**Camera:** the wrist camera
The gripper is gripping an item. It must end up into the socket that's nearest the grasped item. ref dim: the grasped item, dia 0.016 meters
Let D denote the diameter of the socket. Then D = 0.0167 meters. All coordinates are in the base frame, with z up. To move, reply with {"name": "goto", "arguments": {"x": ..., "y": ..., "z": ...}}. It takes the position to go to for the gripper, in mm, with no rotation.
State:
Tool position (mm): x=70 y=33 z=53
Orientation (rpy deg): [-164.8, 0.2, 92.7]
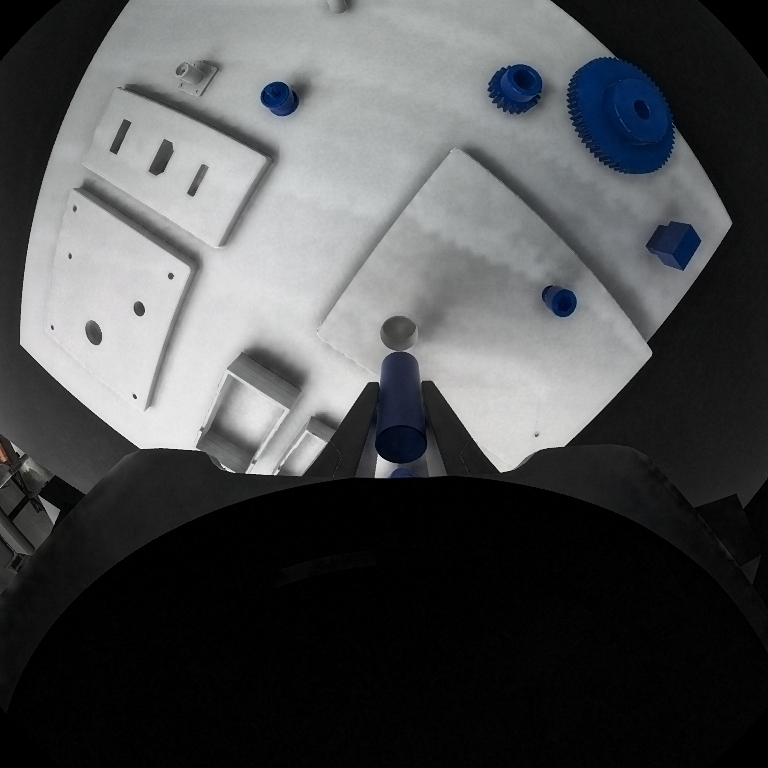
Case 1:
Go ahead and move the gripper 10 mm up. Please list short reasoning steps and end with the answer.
Now at x=70 y=33 z=53
Move by x=0 y=0 z=10
x: 70 + 0 = 70
y: 33 + 0 = 33
z: 53 + 10 = 63
So: {"name": "goto", "arguments": {"x": 70, "y": 33, "z": 63}}
